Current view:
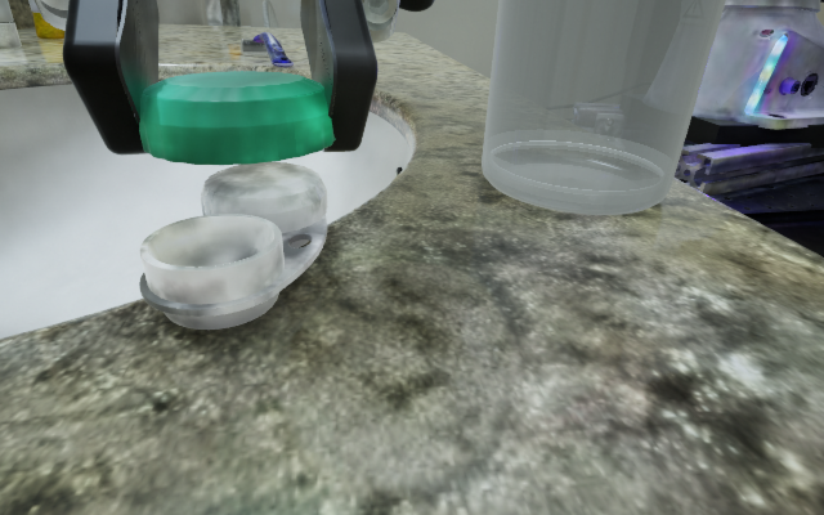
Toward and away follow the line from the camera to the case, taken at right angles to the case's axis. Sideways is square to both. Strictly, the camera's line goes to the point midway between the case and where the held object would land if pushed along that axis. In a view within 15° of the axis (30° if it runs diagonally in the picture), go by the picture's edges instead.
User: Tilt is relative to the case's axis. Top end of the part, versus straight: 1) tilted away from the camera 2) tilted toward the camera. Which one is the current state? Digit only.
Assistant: 1
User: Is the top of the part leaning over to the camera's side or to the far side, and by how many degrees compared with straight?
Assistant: To the far side, 1.7 degrees.
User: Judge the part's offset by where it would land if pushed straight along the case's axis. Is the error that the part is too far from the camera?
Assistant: No
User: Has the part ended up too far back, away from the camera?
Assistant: No
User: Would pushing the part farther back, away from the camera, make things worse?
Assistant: No
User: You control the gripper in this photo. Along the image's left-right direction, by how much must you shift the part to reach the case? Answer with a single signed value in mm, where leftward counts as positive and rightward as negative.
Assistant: +7.9 mm
